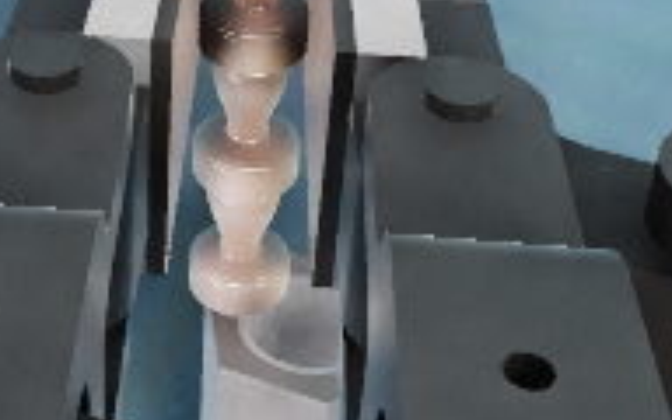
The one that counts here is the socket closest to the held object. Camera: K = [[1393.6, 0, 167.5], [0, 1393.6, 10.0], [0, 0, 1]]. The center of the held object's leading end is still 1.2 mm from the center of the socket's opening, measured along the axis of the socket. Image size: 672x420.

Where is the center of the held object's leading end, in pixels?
(238, 283)
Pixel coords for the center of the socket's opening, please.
(308, 322)
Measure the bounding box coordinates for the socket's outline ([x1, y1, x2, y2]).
[245, 280, 370, 368]
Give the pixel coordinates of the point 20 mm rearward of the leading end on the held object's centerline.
(246, 141)
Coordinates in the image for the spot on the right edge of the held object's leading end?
(288, 288)
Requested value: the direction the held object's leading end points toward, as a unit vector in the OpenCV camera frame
[-0.02, 0.84, 0.54]
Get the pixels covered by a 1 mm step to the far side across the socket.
6.4
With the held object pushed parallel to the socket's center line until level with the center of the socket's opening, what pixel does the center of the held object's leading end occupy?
(238, 291)
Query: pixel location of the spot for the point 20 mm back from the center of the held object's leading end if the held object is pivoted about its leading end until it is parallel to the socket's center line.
(246, 135)
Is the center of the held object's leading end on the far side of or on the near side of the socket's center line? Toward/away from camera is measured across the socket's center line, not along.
Far side
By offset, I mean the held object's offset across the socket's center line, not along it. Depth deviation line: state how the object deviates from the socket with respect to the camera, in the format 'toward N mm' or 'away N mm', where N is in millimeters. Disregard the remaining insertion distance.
away 4.0 mm
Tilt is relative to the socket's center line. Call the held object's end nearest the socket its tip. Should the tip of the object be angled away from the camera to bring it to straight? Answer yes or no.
no
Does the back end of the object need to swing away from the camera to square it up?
Yes
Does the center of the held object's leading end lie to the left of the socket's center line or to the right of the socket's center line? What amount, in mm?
7.9 mm left
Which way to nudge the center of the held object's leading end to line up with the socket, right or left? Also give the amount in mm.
7.9 mm right
